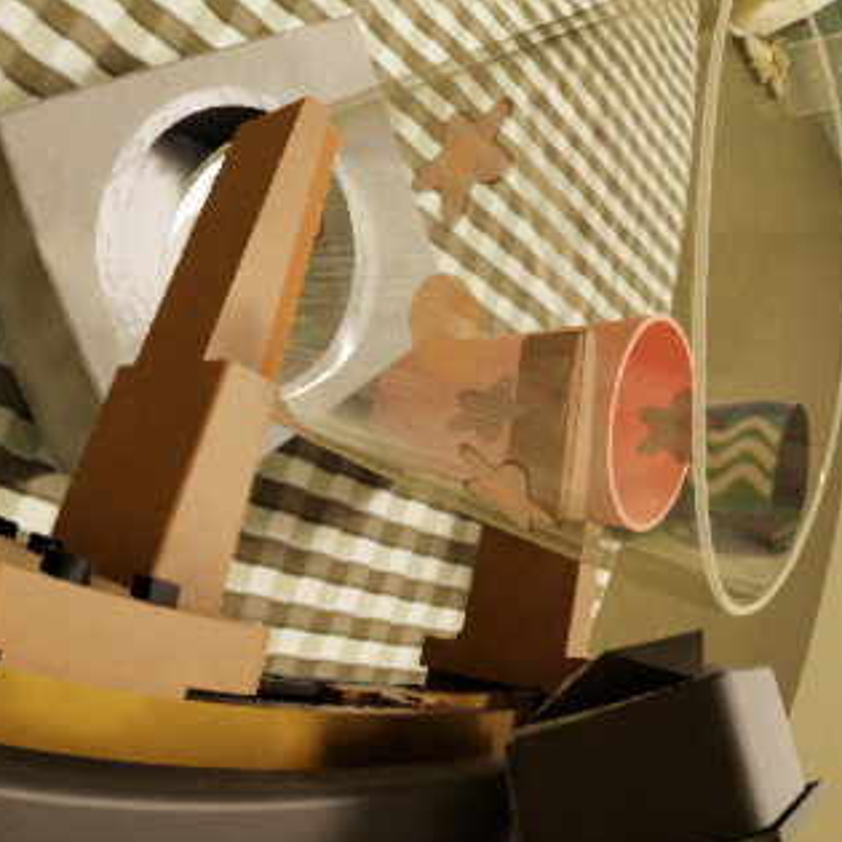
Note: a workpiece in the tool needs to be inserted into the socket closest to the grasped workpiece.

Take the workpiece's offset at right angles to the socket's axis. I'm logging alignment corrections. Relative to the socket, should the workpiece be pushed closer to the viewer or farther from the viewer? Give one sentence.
It should be pushed farther from the viewer.
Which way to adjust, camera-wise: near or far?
Far.
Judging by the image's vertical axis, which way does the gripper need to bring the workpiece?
Up
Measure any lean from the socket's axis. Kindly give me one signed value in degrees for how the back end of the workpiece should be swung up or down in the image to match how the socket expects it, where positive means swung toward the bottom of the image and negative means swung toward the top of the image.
-4°
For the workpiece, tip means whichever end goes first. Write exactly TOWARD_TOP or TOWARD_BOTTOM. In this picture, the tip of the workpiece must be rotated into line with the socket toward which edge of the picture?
TOWARD_BOTTOM
